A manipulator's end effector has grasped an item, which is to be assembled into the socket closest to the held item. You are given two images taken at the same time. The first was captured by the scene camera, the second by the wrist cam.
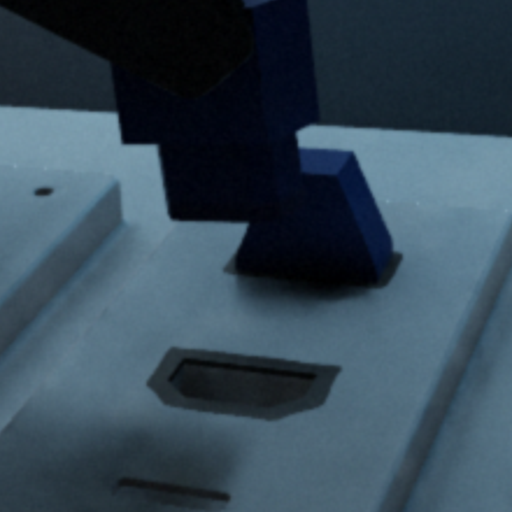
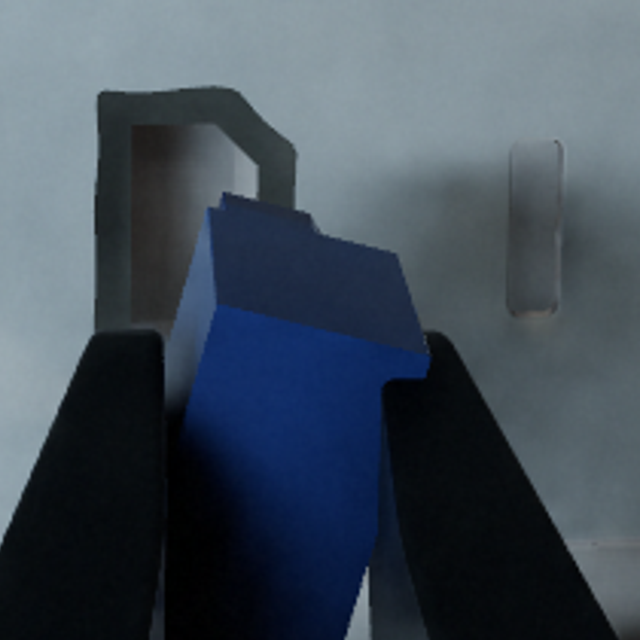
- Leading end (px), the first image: (231, 213)
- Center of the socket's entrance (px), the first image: (238, 383)
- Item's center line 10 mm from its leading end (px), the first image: (221, 133)
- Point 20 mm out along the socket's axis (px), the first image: (232, 243)
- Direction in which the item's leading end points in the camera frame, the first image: [0.16, 0.94, 0.30]
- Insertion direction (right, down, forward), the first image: [0.10, 0.88, 0.47]
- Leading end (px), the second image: (248, 320)
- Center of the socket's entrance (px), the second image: (194, 240)
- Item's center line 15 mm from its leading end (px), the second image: (258, 415)
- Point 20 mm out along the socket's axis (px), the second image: (240, 305)
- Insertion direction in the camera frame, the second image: [-0.14, -0.13, 0.98]
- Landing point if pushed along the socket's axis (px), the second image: (192, 240)
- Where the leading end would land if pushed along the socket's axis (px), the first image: (239, 383)

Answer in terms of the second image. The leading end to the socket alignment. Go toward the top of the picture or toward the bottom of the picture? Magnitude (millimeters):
0 mm

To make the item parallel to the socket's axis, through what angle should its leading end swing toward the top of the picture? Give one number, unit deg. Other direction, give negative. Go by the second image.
-7

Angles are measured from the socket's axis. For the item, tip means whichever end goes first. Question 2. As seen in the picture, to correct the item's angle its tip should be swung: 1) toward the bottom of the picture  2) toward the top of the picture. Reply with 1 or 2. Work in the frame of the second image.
1

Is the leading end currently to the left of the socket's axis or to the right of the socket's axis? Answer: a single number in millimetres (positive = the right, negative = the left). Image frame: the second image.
0

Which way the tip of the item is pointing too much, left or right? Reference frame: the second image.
It points too much to the right.

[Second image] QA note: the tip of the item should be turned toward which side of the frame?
Left

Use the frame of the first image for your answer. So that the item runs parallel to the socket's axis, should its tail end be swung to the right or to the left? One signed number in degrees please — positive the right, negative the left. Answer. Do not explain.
4
